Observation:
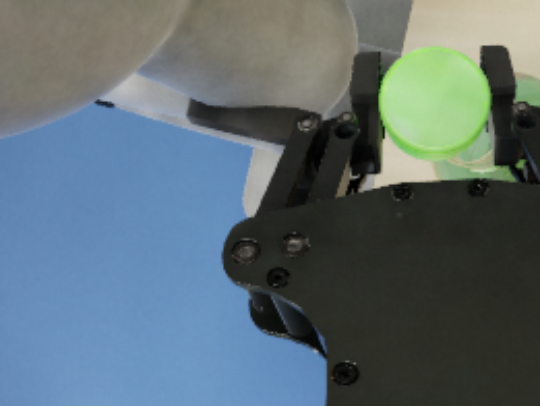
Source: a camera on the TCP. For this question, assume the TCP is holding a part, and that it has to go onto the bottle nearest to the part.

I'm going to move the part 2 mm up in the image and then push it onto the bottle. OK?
No. That move goes the wrong way. Tilt the part's back end 10 degrees down in the image and 18 degrees farther from the camera, pivoting on its leading end. Shift the part 2 mm down in the image. Then push it straight on.
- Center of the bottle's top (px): [467, 130]
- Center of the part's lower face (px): [433, 110]
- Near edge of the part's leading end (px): [480, 133]
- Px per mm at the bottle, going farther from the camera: 2.8
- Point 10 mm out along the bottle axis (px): [458, 126]
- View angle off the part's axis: 11 degrees
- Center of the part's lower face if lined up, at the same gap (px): [432, 115]
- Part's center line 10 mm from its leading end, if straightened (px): [421, 104]
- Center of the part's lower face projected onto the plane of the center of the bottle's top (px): [468, 125]
